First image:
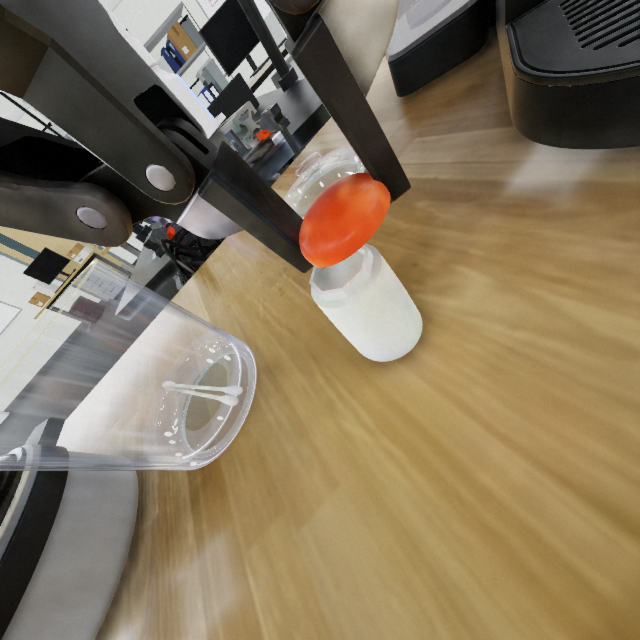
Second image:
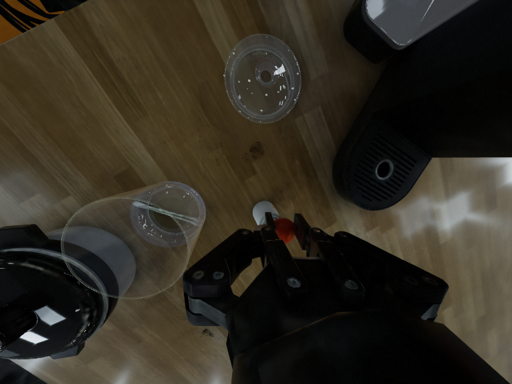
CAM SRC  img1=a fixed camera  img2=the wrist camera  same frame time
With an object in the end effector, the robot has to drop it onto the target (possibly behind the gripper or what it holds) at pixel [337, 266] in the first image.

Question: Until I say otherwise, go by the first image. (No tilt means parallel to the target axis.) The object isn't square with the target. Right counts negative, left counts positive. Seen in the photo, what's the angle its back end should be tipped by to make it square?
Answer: -7°
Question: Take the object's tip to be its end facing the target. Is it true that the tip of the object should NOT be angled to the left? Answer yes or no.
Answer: no
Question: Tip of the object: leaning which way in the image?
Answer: Right
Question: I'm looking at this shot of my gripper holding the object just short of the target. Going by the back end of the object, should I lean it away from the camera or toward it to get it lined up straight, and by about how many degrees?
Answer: Toward the camera, 6°
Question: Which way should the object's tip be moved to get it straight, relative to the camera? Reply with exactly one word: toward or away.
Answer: away
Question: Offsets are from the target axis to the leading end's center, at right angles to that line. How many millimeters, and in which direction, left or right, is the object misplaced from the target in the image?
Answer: 9.0 mm, right
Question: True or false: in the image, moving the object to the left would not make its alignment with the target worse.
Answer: True
